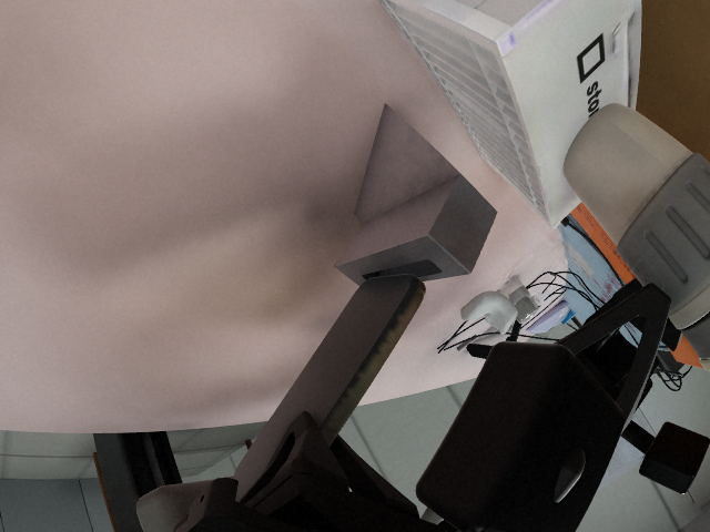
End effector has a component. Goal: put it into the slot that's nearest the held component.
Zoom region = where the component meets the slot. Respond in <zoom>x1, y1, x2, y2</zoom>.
<zoom>250, 230, 490, 470</zoom>
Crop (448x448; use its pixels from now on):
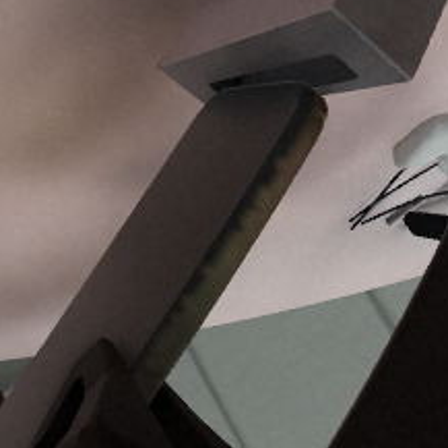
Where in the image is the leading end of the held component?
[269, 90]
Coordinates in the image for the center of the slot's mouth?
[273, 81]
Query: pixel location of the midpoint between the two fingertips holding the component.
[111, 362]
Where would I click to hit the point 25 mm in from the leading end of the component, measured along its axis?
[228, 155]
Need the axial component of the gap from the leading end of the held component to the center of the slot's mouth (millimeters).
3 mm
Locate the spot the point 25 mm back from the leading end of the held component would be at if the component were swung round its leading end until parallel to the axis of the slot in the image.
[232, 156]
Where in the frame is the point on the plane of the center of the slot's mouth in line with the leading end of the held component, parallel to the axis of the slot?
[274, 83]
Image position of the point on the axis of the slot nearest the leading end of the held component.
[268, 89]
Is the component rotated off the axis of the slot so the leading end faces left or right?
Right
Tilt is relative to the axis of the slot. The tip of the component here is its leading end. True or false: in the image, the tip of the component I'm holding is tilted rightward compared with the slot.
True
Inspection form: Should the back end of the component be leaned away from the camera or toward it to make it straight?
The back end should be leaned 5° toward the camera.
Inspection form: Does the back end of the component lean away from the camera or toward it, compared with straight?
The back end leans 5° away from the camera.
